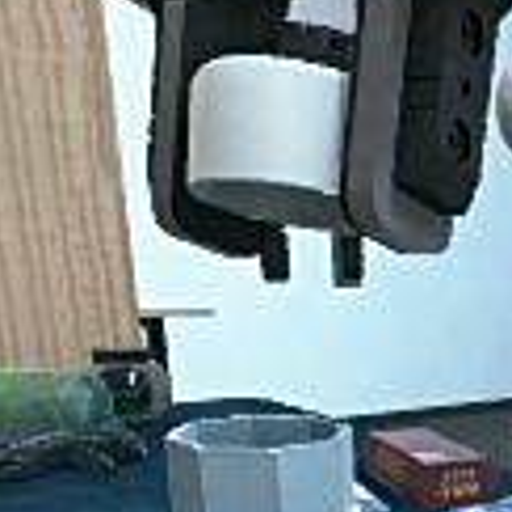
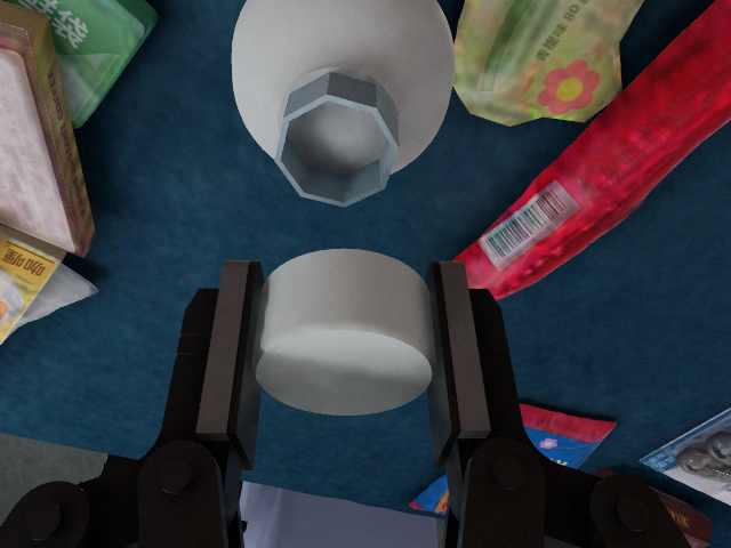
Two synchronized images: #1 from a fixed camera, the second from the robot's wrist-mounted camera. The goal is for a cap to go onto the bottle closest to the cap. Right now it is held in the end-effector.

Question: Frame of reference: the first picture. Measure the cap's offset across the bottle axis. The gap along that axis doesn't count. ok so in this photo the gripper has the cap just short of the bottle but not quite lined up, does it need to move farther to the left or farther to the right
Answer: farther to the left

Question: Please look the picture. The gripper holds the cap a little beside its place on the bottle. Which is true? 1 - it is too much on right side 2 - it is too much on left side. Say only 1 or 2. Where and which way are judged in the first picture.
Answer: 1

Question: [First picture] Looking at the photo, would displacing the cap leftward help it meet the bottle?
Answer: Yes

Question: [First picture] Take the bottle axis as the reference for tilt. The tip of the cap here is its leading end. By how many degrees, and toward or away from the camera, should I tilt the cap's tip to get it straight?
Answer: 8.3 degrees, away from the camera.

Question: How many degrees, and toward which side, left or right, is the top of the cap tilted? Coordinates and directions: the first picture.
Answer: 6.8 degrees, right

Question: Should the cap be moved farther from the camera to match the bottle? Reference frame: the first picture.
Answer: No
